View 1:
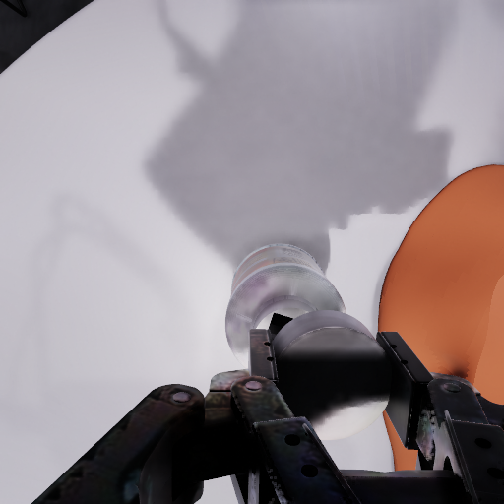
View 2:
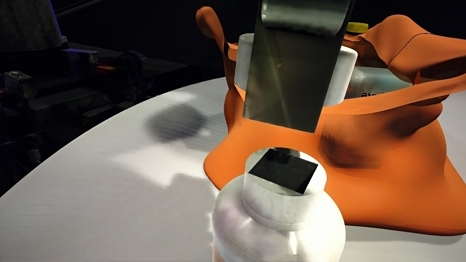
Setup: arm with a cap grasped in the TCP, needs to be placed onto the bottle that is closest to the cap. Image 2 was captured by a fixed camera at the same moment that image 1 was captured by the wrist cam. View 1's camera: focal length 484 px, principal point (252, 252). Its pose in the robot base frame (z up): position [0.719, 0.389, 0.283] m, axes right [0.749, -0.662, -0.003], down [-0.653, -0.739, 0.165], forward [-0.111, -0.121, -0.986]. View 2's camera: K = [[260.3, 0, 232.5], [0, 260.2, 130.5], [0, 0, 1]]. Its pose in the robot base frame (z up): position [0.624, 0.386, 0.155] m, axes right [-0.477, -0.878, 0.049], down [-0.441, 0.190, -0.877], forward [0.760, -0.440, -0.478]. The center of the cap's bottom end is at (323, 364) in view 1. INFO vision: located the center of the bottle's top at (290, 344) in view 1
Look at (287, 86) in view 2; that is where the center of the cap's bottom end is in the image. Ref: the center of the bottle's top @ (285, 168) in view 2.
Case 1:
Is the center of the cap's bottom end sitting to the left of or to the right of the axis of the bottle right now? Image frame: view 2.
left

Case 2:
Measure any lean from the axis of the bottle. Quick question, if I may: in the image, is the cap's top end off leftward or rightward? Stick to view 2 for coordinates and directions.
It is off 3° rightward.

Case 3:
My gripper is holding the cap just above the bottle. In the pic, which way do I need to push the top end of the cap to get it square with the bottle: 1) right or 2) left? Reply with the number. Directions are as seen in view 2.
2

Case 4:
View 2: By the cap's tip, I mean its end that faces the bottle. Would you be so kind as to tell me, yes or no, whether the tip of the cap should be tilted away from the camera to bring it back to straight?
Yes

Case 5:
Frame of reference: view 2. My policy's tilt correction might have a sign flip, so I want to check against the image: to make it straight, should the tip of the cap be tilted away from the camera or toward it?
The tip should be tilted away from the camera.

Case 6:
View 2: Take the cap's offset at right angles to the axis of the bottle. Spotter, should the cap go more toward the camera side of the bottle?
Yes

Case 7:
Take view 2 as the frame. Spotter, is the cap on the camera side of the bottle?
No
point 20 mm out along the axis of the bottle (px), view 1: (294, 363)
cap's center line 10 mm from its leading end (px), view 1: (328, 377)
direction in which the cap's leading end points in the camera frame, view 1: [-0.04, -0.22, 0.98]
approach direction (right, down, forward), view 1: [0.00, -0.16, 0.99]
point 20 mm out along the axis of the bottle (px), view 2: (293, 122)
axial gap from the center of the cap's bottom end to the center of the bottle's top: 29.6 mm
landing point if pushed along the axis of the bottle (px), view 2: (277, 154)
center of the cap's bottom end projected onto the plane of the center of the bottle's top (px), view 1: (312, 335)
